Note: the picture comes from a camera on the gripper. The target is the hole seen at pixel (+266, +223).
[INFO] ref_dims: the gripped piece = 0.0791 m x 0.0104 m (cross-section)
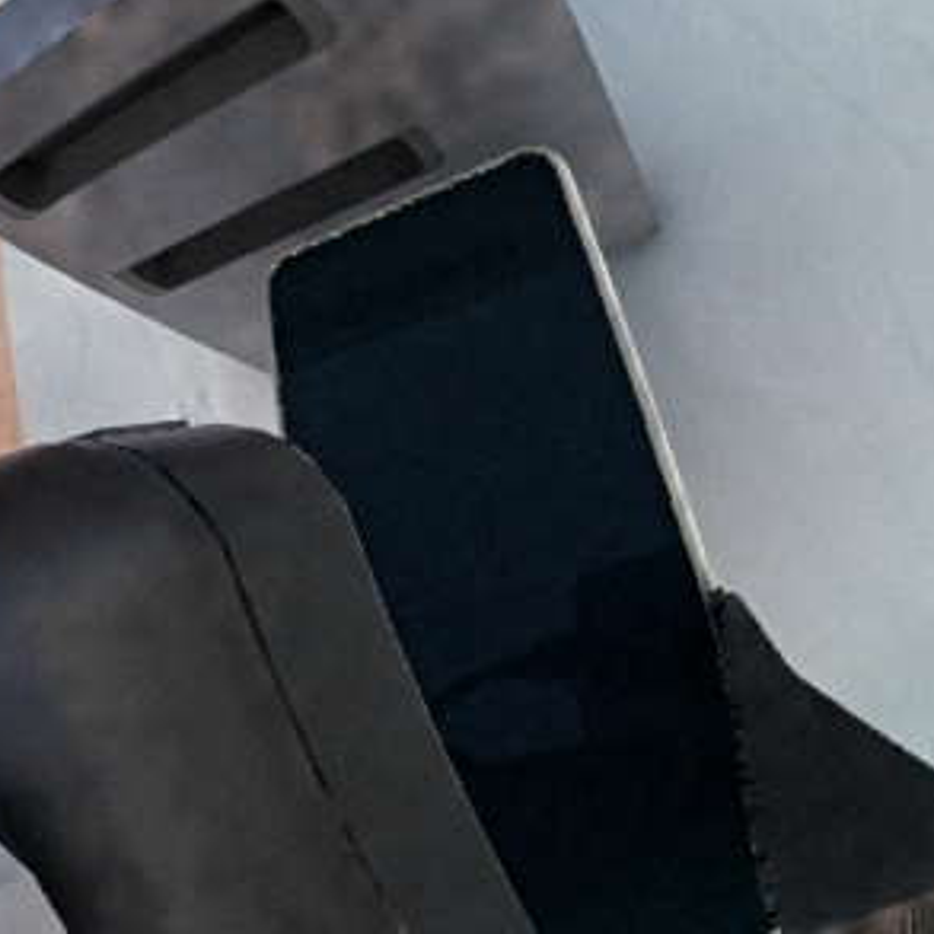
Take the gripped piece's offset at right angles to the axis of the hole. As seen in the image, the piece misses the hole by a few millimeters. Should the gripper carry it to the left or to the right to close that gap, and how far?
To the left, 33.8 mm

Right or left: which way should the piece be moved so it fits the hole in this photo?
left

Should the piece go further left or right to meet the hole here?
left

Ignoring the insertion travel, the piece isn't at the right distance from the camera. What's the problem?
It's too close to the camera.

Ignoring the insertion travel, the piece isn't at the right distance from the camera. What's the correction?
Move it farther from the camera.

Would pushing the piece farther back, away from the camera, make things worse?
No
